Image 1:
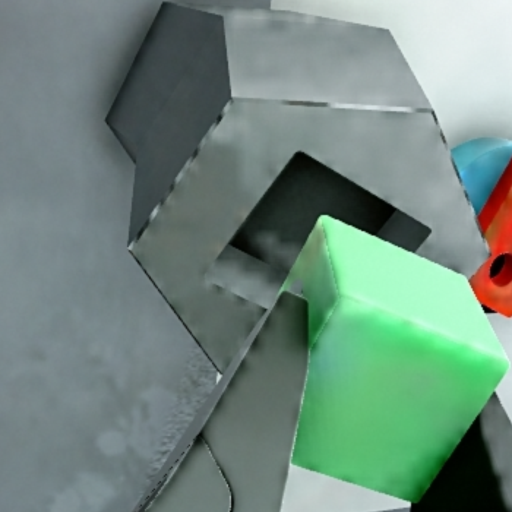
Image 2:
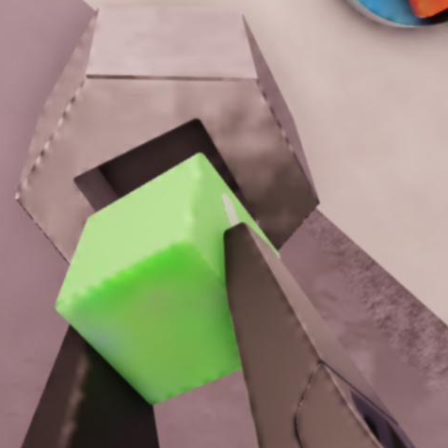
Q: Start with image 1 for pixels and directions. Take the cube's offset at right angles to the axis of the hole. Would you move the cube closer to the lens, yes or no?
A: Yes
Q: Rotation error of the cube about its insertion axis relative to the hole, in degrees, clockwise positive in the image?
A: -8
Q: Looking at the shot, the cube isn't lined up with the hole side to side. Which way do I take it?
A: Left
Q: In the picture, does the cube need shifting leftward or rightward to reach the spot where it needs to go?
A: It needs shifting leftward.
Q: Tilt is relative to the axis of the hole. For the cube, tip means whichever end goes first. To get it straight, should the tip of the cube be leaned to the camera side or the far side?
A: Lean it 7° to the camera side.
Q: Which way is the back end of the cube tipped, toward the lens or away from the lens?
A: Toward the lens
